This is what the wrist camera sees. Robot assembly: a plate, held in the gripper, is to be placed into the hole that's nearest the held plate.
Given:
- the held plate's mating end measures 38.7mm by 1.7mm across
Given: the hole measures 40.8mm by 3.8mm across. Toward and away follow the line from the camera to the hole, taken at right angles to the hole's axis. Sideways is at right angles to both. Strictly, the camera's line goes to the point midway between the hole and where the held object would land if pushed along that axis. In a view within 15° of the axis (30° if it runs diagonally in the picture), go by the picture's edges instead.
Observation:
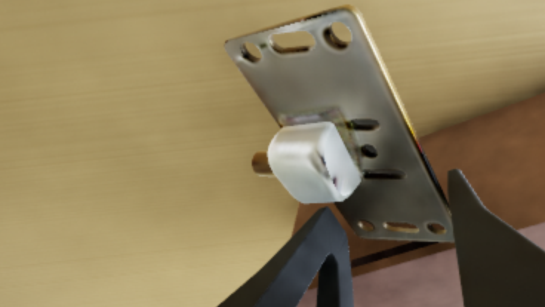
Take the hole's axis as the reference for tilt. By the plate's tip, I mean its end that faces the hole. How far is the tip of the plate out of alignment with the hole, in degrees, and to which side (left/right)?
4 degrees, left
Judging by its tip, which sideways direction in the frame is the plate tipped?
Left
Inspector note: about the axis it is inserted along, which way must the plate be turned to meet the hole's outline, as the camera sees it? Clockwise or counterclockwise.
counterclockwise
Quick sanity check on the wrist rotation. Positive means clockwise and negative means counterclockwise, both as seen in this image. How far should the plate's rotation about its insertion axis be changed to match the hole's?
-21°
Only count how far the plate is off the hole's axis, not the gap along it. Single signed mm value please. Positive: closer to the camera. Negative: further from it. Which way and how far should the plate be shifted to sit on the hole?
-8
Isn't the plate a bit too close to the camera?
Yes
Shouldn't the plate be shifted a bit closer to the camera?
No
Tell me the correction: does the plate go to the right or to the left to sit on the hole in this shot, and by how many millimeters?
To the left, 3 millimeters
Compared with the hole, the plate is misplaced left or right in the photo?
Right
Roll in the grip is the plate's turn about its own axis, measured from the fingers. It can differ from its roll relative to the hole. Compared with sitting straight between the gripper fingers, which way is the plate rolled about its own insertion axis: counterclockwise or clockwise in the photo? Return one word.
clockwise
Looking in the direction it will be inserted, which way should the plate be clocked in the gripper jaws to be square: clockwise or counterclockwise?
Counterclockwise
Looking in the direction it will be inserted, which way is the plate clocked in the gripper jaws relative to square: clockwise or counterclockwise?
Clockwise
